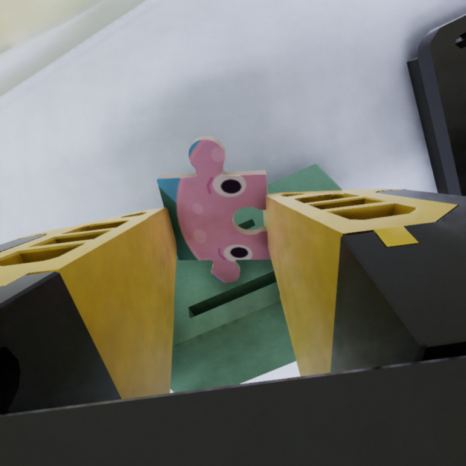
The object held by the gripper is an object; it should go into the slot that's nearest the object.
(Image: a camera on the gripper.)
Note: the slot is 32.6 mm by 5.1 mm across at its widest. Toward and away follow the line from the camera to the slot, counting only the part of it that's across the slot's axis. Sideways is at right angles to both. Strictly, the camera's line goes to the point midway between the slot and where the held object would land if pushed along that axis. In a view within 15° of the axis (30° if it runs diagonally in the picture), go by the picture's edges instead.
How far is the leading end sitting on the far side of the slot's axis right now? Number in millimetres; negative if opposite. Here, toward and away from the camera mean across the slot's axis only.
4.3
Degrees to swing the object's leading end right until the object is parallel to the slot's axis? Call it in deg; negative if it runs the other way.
14.4
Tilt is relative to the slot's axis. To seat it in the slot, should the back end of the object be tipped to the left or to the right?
left
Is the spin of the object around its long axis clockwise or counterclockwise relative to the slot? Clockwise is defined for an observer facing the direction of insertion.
clockwise
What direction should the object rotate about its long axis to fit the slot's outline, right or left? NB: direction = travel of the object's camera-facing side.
right
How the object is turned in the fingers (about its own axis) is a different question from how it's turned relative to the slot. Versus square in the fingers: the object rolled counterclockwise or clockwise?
clockwise
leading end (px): x=227, y=280
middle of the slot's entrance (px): x=233, y=294
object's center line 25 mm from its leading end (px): x=217, y=221
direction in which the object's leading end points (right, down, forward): [0.10, 0.79, 0.60]
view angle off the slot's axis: 44.7°
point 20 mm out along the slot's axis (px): x=209, y=252
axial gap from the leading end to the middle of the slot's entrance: 2.5 mm
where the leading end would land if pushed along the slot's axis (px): x=229, y=285
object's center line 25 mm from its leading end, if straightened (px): x=196, y=226
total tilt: 14.9°
